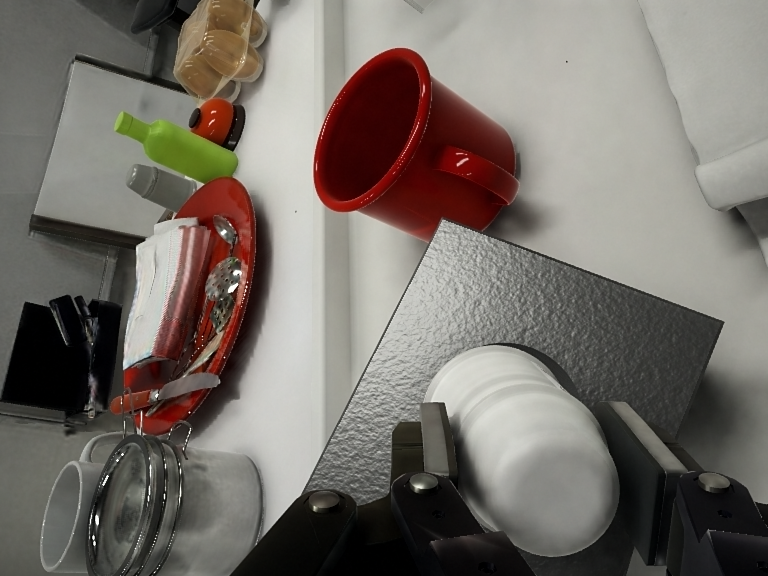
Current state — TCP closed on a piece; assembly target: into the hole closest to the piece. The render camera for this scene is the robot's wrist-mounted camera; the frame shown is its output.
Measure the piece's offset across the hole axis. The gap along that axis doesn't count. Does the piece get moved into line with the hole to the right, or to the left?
right
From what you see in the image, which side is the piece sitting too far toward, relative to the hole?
The left
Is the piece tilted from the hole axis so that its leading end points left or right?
left
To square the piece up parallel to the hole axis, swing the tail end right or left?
left
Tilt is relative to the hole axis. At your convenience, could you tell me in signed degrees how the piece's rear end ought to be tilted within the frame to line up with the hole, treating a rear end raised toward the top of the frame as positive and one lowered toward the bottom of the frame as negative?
+20°
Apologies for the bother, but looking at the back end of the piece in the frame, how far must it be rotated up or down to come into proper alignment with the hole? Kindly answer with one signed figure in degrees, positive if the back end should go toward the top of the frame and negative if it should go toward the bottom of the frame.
+20°
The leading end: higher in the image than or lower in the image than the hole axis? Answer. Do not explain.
lower
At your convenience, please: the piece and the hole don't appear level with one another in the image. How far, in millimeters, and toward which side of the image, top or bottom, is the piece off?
Toward the bottom, 1.0 mm
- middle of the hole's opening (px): (504, 417)
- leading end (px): (493, 417)
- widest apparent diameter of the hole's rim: 158 px
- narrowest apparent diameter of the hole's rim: 152 px
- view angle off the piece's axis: 16°
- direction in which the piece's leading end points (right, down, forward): [0.01, -0.02, 1.00]
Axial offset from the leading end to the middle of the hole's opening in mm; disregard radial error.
Hard to tell when looking along the axis: probably 0 to 16 mm. A look from the side would settle it.
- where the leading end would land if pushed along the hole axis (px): (496, 420)
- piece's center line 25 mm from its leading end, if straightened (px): (486, 406)
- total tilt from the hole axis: 24°
